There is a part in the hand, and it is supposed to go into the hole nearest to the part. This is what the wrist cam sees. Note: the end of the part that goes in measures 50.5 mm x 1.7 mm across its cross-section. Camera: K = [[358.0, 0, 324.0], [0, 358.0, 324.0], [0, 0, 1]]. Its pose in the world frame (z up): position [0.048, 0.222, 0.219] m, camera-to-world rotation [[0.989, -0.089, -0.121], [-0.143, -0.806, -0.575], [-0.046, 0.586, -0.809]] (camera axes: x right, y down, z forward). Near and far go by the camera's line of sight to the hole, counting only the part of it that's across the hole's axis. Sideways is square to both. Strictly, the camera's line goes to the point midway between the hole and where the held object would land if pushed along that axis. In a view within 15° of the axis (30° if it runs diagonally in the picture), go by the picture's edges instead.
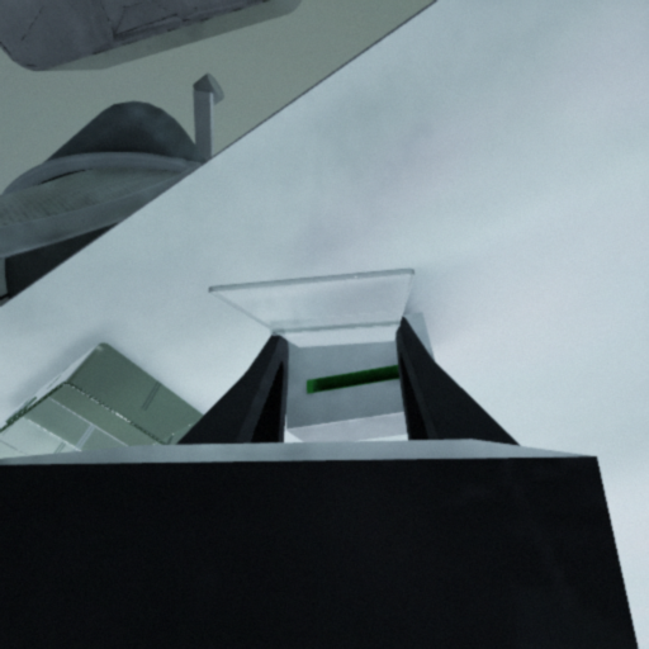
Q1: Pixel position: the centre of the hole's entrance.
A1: [360, 378]
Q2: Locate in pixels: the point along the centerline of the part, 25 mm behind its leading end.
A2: [341, 335]
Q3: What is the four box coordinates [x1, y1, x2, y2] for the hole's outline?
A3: [312, 363, 411, 392]
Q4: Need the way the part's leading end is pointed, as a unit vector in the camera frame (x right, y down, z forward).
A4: [0.15, 0.19, 0.97]
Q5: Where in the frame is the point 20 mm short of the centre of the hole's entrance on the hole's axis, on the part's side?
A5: [353, 364]
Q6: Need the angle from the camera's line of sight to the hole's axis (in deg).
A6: 23
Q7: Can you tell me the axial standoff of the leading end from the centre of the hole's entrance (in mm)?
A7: 25.0
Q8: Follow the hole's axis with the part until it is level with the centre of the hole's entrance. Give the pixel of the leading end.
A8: [354, 361]
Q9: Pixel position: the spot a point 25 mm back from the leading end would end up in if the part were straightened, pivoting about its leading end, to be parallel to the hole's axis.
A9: [334, 319]
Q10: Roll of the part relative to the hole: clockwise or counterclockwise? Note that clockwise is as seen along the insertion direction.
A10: Clockwise
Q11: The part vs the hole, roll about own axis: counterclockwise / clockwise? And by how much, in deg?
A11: 5 degrees clockwise
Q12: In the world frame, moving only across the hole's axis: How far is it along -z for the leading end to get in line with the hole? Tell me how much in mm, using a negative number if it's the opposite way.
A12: -9.9
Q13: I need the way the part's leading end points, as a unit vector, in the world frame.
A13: [0.01, -0.73, -0.68]
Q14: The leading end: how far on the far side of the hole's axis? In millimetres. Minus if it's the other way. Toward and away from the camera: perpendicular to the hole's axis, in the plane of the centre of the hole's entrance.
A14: +10.9
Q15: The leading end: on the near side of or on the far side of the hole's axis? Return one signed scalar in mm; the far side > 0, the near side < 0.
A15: +10.9
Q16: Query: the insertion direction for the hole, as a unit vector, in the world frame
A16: [0.11, -0.91, -0.41]
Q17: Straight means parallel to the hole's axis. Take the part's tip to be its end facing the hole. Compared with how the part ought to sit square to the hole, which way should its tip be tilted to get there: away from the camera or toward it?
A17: Toward it
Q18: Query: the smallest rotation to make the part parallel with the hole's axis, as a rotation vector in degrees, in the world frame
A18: [-19, -4, 4]
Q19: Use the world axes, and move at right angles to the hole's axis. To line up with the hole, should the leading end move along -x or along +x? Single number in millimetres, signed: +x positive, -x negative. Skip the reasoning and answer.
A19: +2.4
